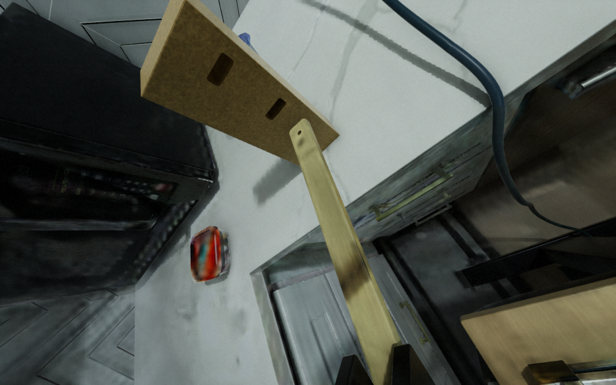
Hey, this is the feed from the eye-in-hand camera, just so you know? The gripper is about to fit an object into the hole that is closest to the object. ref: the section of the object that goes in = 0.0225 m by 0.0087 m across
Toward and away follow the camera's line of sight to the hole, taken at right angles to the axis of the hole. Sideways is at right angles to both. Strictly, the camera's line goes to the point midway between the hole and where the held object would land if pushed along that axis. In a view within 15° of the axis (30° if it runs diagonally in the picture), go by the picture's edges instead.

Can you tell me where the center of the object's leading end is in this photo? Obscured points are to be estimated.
(298, 125)
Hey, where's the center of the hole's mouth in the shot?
(275, 109)
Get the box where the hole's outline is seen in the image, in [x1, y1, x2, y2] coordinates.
[265, 97, 285, 120]
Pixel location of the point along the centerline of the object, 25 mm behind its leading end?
(304, 142)
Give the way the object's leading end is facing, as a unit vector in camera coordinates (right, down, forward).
[-0.26, -0.81, 0.53]
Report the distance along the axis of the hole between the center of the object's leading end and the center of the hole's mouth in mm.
30 mm
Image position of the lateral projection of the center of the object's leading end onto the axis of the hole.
(286, 127)
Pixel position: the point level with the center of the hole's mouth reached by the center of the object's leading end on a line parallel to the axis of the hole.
(287, 108)
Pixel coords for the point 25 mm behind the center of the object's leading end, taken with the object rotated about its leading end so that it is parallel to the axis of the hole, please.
(309, 142)
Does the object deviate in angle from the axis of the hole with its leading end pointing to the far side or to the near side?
far side
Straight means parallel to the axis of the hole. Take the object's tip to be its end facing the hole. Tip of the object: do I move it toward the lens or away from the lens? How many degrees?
Toward the lens, 6°
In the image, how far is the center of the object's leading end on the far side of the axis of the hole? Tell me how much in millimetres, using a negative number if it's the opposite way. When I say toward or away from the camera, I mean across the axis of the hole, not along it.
+8
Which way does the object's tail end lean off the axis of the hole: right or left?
left
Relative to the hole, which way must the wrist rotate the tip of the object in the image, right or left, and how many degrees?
Left, 8 degrees
